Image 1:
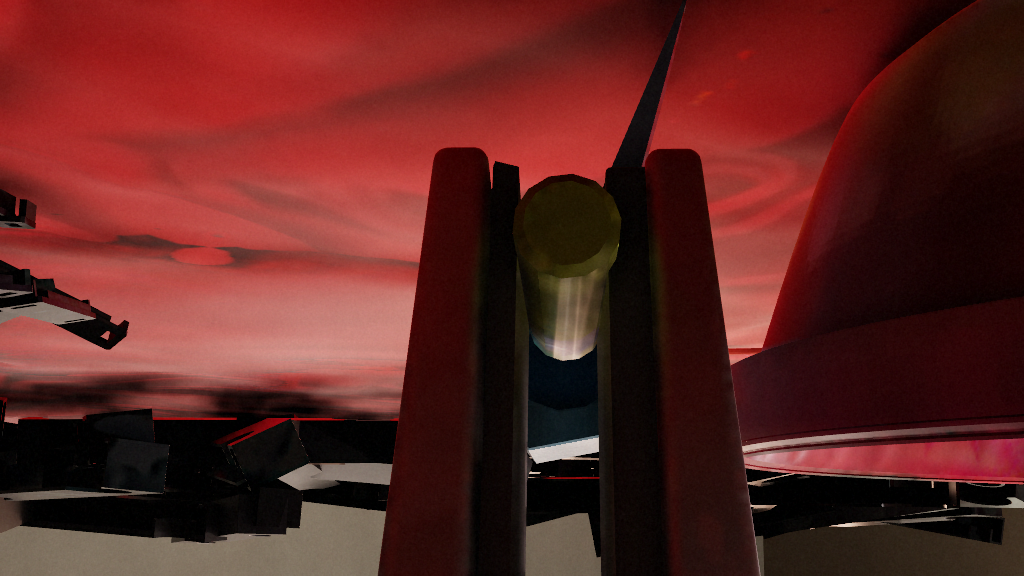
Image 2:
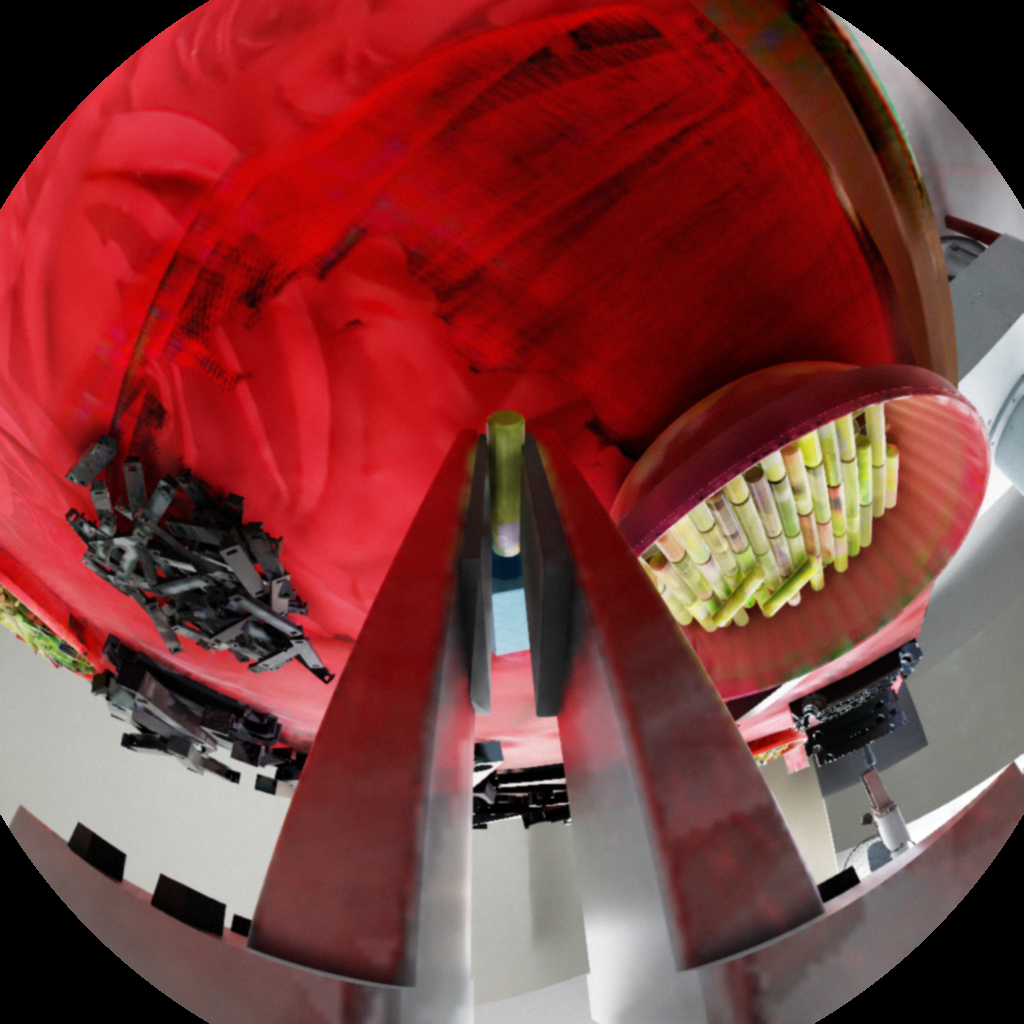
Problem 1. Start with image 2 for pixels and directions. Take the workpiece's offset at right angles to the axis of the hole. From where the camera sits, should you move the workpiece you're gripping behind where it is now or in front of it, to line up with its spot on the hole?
In front

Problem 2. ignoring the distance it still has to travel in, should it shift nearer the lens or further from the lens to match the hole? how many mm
nearer the lens, 2 mm

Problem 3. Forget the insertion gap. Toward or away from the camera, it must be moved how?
Toward the camera
